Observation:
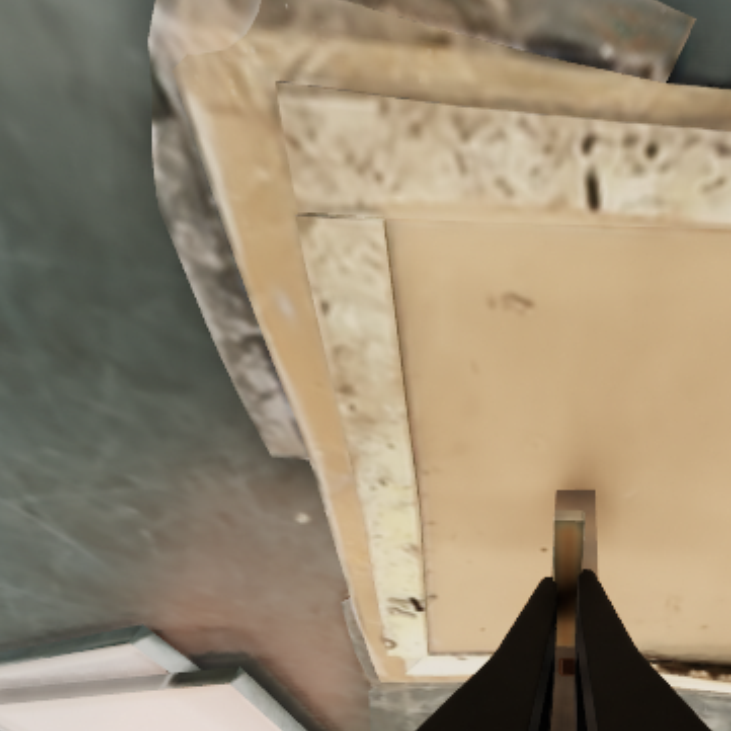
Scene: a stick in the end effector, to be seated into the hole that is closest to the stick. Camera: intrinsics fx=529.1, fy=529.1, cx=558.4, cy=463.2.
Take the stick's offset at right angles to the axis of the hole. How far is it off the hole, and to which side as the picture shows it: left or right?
2 mm to the left

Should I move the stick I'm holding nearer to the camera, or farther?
I should move it nearer.

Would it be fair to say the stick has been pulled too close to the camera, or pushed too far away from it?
pushed
